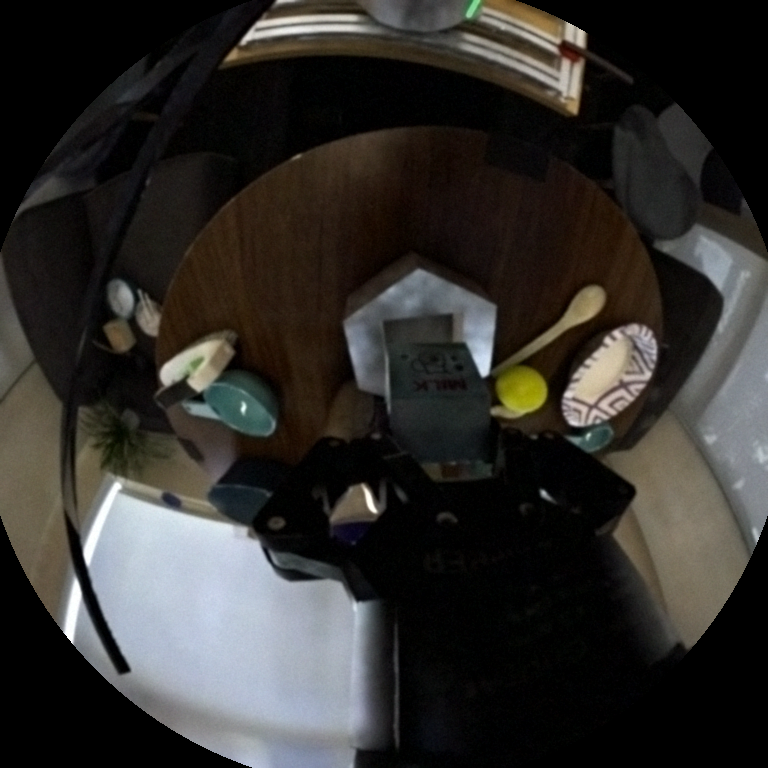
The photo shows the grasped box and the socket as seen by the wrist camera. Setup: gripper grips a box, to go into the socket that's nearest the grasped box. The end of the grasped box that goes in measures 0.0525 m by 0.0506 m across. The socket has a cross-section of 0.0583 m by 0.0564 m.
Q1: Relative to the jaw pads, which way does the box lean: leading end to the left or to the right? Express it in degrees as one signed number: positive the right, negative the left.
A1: 0
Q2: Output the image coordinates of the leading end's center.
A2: [423, 372]
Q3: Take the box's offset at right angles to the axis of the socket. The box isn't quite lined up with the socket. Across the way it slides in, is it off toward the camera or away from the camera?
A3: away
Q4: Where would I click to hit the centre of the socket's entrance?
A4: [423, 350]
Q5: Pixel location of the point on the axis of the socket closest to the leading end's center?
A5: [427, 365]
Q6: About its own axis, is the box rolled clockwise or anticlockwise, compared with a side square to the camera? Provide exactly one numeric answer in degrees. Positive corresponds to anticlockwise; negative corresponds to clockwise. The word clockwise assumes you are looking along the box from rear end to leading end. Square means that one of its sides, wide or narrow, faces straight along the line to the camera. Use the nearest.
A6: -15
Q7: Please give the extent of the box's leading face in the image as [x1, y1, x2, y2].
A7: [385, 341, 465, 399]
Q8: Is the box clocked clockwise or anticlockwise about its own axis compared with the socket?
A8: Clockwise
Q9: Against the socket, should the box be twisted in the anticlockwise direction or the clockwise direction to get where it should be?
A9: anticlockwise
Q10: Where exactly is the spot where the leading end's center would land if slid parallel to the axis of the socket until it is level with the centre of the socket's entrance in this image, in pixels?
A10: [419, 356]
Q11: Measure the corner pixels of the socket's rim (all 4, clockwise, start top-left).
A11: [379, 320], [463, 312], [460, 375], [388, 383]
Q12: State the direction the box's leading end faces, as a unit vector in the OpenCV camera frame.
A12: [-0.03, -0.65, 0.76]
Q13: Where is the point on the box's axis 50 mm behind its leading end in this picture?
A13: [435, 427]
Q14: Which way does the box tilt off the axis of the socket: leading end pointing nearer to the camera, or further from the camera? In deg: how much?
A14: Further, 1°
